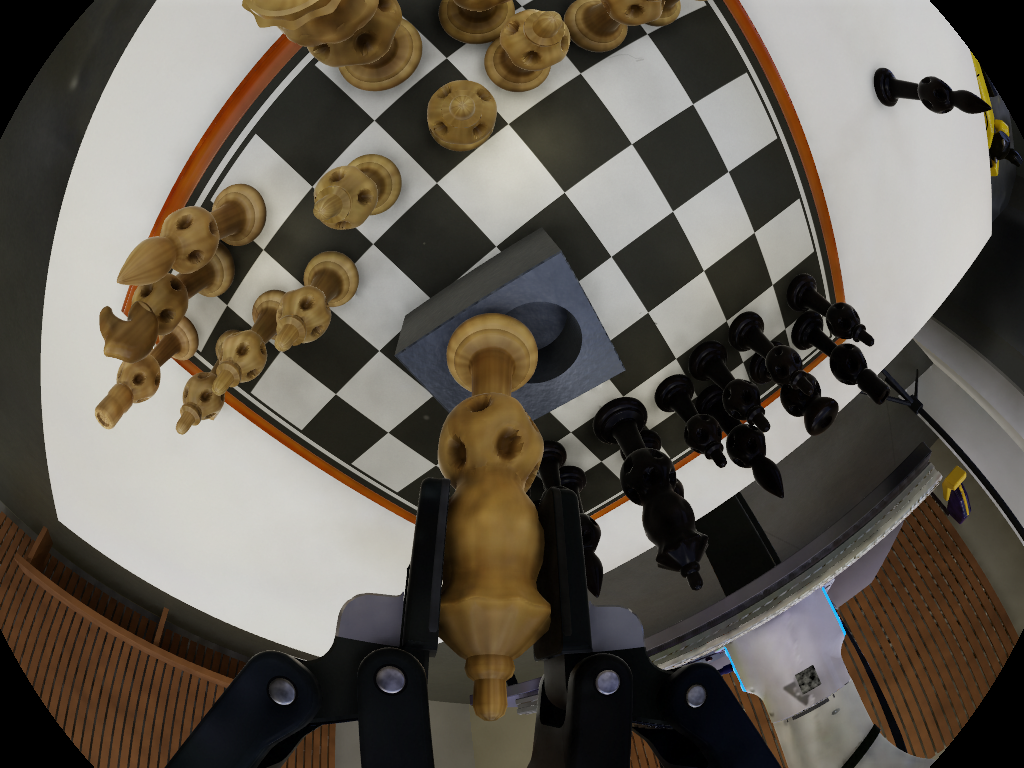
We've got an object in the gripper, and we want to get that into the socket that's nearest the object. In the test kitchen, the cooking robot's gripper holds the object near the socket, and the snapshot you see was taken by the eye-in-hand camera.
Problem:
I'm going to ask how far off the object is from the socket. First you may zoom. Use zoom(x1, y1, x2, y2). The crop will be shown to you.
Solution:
zoom(210, 240, 660, 690)
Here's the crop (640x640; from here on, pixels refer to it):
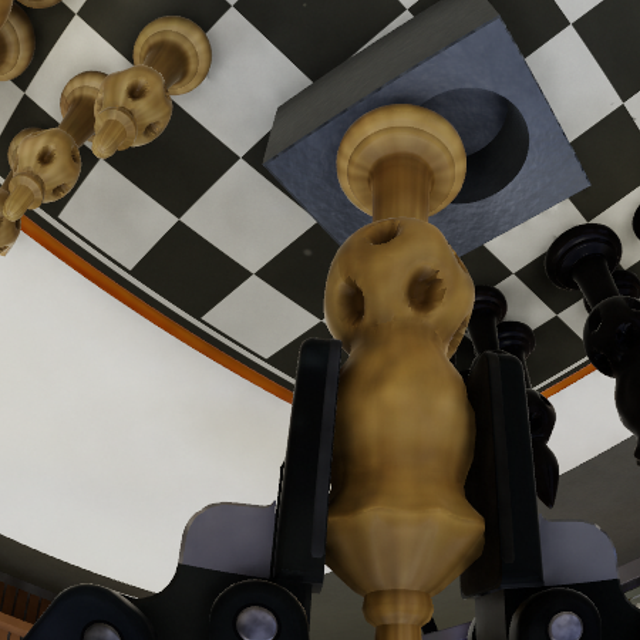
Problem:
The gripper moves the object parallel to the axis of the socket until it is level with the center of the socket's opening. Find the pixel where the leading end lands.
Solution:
(400, 151)
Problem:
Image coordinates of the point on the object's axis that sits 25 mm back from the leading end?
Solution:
(401, 213)
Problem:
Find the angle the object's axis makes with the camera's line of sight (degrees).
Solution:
30.6
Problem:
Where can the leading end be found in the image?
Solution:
(401, 159)
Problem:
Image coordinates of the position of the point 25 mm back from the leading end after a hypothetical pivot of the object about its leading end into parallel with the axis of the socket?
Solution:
(409, 213)
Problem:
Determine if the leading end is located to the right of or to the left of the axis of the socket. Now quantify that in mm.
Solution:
17.8 mm left
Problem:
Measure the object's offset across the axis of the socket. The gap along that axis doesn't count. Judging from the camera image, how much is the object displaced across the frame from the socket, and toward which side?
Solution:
17.8 mm toward the left
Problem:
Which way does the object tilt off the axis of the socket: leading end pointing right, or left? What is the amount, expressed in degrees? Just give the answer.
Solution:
4.1° right
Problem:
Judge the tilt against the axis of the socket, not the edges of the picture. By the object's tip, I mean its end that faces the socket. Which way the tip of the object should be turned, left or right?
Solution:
It should be turned to the left.
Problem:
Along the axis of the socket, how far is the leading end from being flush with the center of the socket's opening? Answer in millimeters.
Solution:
4.7 mm
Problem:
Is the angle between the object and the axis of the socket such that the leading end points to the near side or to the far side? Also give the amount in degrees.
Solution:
1.5° to the far side
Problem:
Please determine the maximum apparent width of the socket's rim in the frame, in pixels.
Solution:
134
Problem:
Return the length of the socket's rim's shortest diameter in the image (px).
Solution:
113
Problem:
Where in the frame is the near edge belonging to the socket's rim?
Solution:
(451, 89)
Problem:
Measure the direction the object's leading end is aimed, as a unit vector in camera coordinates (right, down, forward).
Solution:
[-0.04, -0.58, 0.82]
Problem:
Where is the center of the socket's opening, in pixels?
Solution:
(464, 149)
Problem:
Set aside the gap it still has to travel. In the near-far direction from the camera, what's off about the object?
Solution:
It's too near the camera.
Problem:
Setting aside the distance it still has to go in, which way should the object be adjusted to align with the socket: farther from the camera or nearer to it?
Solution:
Farther
